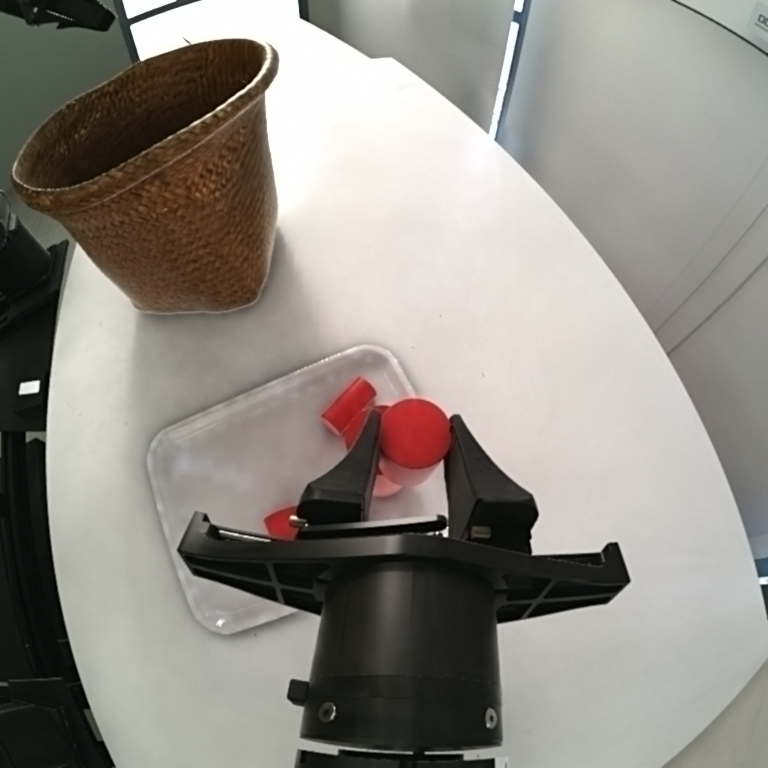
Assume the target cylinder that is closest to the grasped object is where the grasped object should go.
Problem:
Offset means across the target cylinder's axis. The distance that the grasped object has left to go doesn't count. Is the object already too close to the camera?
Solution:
Yes

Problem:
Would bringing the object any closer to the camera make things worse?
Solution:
Yes

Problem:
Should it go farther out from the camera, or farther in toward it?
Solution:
Farther out from the camera, 10.1 mm.

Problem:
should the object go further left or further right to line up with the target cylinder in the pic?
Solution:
further left

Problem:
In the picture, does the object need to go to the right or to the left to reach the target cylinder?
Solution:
It needs to go to the left.
